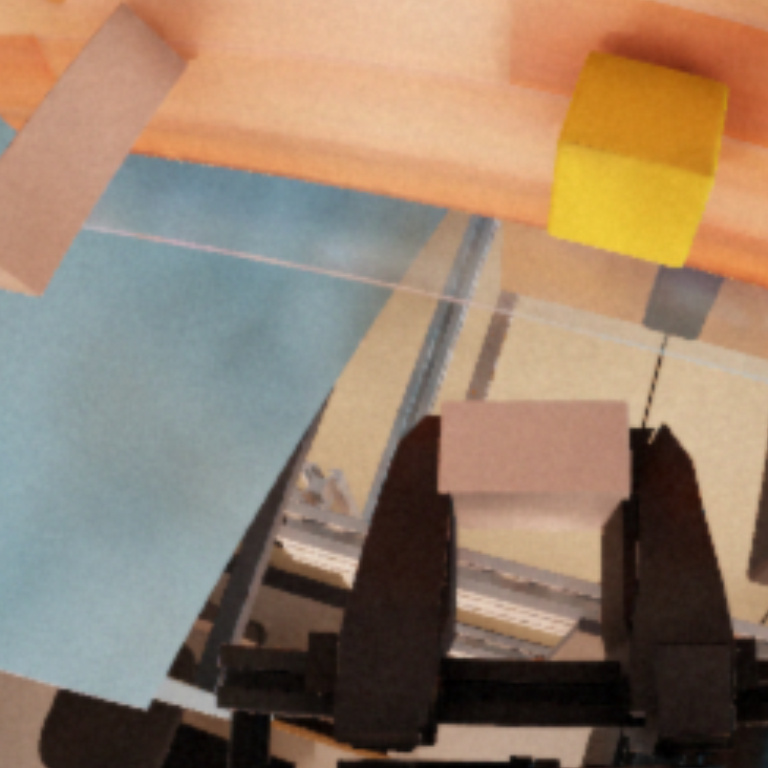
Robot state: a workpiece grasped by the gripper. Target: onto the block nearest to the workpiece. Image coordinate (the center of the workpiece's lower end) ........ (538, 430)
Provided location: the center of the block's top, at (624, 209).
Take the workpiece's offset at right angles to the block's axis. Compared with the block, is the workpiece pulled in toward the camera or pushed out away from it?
Pushed out

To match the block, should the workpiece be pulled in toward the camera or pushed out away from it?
Pulled in

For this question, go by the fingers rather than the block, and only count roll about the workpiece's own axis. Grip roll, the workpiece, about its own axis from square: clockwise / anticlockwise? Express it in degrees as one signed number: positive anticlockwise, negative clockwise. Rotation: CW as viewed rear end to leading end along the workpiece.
+6

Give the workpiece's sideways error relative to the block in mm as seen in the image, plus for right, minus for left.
-4.7 mm

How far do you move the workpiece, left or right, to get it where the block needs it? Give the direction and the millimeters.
4.7 mm right

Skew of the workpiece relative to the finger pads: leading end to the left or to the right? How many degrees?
0 degrees

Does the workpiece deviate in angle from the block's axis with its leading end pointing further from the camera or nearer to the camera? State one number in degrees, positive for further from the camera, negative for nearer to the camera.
-6

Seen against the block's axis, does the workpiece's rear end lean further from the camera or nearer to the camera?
further

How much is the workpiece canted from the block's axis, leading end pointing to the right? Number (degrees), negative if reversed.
-14

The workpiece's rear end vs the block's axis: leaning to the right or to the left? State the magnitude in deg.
right, 14 degrees

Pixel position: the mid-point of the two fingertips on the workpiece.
(538, 438)

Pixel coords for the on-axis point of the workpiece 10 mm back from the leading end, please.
(537, 487)

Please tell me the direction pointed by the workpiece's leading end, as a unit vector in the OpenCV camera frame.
[0.02, -0.96, 0.27]

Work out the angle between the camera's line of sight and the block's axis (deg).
49 degrees

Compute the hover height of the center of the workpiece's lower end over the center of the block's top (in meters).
0.0485 m

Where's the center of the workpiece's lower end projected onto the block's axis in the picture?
(568, 426)

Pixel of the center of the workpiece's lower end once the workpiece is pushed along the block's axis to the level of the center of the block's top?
(597, 217)
